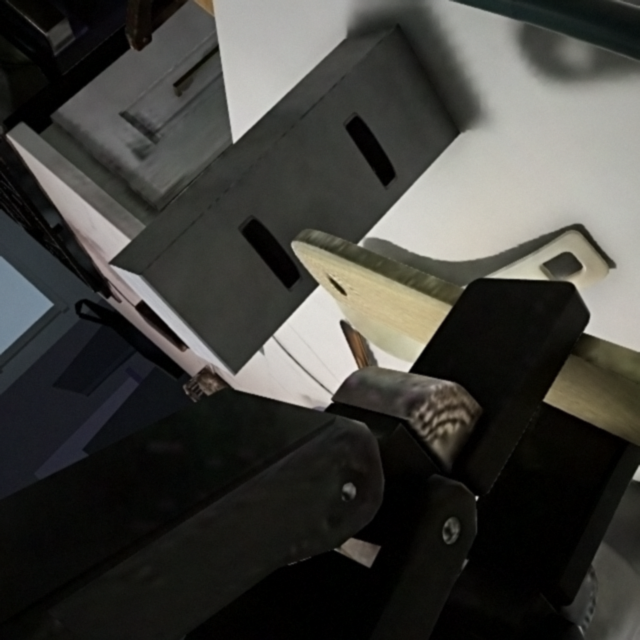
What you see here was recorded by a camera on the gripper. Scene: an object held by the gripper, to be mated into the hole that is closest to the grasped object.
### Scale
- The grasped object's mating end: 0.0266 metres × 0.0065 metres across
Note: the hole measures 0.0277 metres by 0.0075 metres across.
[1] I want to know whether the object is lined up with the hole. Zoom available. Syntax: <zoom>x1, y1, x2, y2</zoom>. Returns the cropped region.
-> <zoom>200, 60, 530, 390</zoom>
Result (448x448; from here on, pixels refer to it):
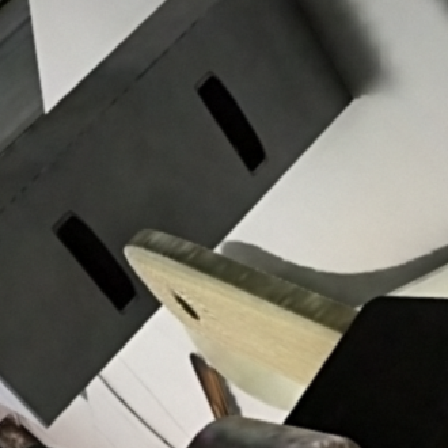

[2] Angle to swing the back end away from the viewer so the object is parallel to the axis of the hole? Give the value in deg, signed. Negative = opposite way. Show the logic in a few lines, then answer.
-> If it were straight, the object would be seen about 31° from end-on
It's seen about 28° from end-on
Its back end leans 31 - 28 = 3° toward the viewer, so its leading end points away from the viewer
=> 3

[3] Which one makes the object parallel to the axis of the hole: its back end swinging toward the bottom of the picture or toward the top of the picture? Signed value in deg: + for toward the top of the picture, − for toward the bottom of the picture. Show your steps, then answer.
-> Leading end at (150, 271)
50 mm back along its center line: (272, 320)
If it were straight, that would be at (292, 299)
The difference has a component of 24.3 px toward the bottom of the picture
At about 5.63 px/mm, that's 24.3 / 5.63 = 4.3 mm
Its back end leans asin(4.3 / 50) = 5° that way, so its leading end points toward the top of the picture
=> 5

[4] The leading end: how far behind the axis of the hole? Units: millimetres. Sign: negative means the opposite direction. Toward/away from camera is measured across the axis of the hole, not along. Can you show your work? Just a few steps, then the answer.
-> Leading end at (150, 271), hole at (98, 262)
Gap along the axis ≈ 29.6 mm
Pushed straight in, it lands at (89, 259)
Its miss has a component of 9.4 px toward the viewer
Scale that way ≈ 3.56 px/mm
Offset = 9.4 / 3.56 = 2.6 mm
=> -2.6
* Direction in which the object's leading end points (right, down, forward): [-0.44, -0.25, 0.86]
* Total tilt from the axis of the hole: 6°
